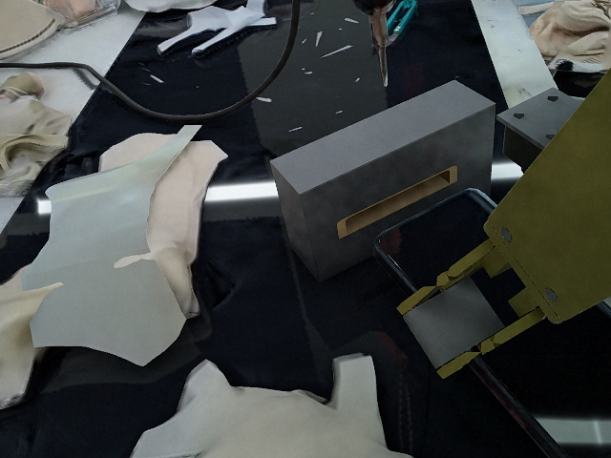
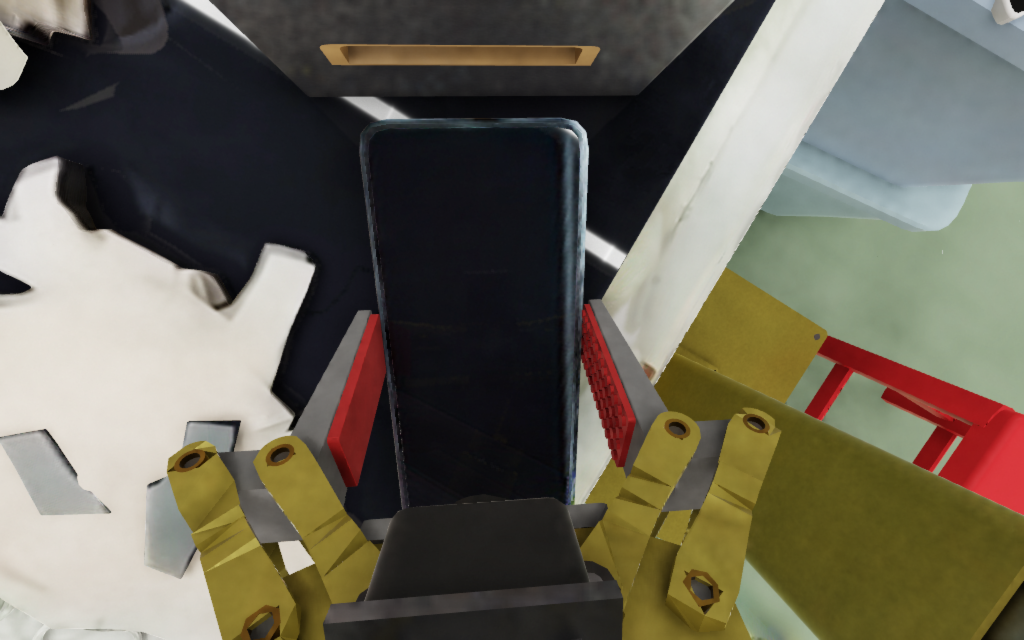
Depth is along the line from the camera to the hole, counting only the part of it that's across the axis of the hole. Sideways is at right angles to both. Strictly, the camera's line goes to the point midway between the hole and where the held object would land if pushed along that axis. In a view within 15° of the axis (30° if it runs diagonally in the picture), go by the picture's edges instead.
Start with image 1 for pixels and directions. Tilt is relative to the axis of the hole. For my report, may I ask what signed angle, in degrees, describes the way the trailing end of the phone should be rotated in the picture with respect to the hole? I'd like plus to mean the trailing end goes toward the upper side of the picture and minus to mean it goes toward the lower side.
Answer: +3°
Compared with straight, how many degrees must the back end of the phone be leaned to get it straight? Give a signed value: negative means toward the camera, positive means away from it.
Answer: -4°
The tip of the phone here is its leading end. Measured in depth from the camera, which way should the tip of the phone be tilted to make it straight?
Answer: Away from the camera
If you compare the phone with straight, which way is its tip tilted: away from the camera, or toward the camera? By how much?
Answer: Toward the camera, 4 degrees
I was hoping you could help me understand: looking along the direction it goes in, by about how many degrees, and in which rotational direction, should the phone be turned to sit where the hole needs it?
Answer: 2° clockwise
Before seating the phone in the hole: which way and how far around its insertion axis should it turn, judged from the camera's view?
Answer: clockwise 2°
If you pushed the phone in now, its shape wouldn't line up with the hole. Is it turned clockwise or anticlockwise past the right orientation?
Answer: It's turned anticlockwise past it.
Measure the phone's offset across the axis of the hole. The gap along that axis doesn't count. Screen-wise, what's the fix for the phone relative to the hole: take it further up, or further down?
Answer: Take it further down on the screen.
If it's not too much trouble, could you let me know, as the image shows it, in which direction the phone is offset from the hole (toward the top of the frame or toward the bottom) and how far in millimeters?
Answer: Toward the top of the frame, 1.9 mm
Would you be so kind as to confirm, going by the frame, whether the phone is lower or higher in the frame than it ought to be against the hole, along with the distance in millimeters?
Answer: Higher, 1.9 mm
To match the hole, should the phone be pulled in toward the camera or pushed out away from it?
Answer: Pulled in
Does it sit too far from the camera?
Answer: Yes.
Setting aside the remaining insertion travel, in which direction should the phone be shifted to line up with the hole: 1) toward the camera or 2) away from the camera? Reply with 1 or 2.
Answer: 1
